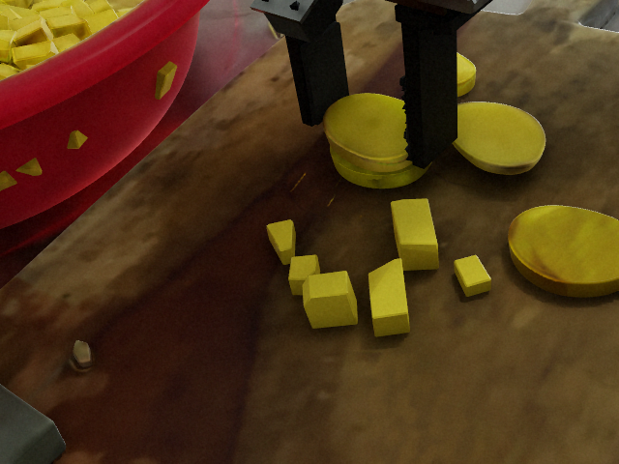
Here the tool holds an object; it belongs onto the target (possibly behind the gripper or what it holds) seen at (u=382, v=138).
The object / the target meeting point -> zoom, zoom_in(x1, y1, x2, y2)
zoom_in(290, 40, 490, 240)
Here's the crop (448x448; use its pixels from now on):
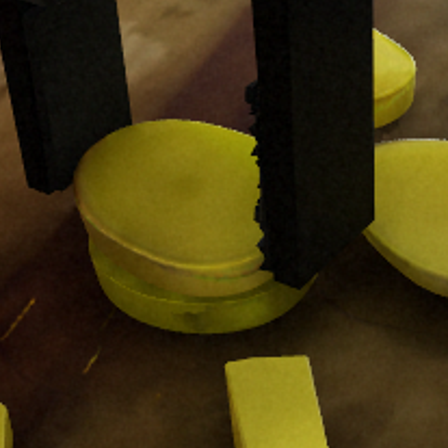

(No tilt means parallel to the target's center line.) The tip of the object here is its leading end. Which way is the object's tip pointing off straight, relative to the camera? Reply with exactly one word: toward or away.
away

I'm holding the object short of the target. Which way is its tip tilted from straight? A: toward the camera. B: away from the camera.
B

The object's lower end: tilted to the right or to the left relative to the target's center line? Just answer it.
Right

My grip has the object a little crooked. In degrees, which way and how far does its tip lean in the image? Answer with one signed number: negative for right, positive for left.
-2.5°

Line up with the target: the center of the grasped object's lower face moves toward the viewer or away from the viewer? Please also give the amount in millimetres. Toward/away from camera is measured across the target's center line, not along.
3.9 mm away
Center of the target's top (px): (206, 221)
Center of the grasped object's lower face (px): (191, 223)
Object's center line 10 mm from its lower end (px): (184, 188)
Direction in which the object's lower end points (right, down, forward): [0.19, 0.68, 0.71]
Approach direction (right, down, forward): [0.14, 0.73, 0.67]
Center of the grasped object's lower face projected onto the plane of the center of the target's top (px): (192, 234)
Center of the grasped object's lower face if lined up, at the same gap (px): (205, 210)
